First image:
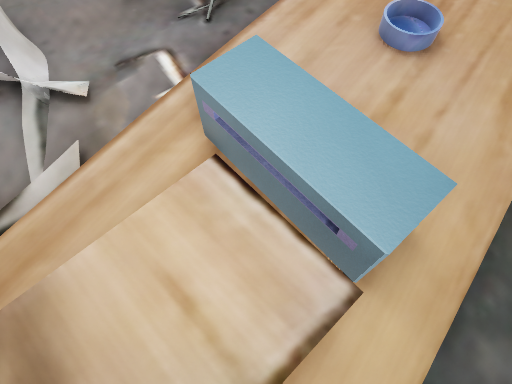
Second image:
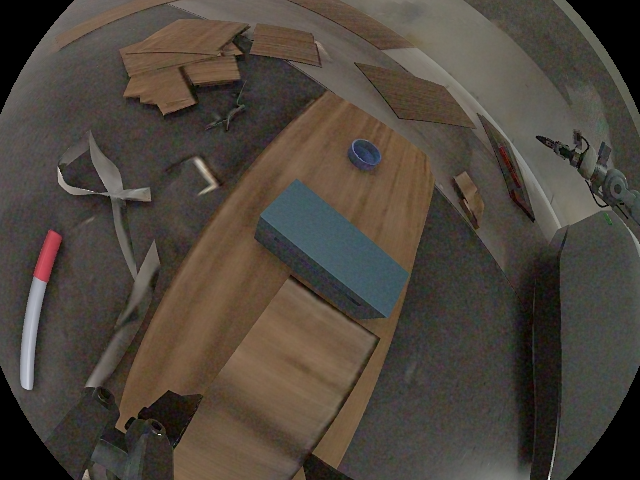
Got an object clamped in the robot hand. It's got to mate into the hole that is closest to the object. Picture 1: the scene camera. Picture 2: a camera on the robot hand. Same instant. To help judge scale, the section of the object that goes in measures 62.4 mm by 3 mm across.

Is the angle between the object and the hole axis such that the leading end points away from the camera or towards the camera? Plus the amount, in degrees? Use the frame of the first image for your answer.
away, 1.1°
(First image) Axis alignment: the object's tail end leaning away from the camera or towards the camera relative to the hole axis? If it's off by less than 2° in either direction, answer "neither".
neither
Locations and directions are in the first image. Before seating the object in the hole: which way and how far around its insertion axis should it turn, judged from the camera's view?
clockwise 2.7°
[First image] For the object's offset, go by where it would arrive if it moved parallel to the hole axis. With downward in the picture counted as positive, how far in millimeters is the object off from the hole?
+14.5 mm
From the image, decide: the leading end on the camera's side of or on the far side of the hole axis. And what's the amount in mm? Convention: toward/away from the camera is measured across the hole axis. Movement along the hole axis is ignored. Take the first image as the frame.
camera's side, 13.8 mm
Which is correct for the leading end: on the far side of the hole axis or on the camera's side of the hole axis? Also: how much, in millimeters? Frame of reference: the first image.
camera's side, 13.8 mm
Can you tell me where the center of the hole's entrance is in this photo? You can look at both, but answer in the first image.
[269, 168]
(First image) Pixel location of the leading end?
[280, 216]
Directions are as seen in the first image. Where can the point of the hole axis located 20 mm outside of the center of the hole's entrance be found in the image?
[226, 201]
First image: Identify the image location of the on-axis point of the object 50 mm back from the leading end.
[140, 337]
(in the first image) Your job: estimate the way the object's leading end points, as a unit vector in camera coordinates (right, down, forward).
[0.74, -0.60, 0.32]
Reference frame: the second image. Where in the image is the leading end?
[337, 309]
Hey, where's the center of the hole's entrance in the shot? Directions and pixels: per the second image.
[318, 273]
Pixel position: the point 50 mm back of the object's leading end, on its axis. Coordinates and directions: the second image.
[285, 388]
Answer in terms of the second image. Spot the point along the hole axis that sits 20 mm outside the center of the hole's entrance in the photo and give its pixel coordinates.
[298, 301]
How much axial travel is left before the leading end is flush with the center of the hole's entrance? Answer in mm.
12.7 mm
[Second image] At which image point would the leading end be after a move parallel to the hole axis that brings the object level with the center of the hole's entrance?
[348, 290]
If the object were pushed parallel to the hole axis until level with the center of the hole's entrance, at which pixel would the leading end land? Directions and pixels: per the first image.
[310, 191]
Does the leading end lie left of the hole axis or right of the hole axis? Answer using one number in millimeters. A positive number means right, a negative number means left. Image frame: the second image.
19.7
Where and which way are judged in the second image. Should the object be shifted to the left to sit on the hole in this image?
Yes
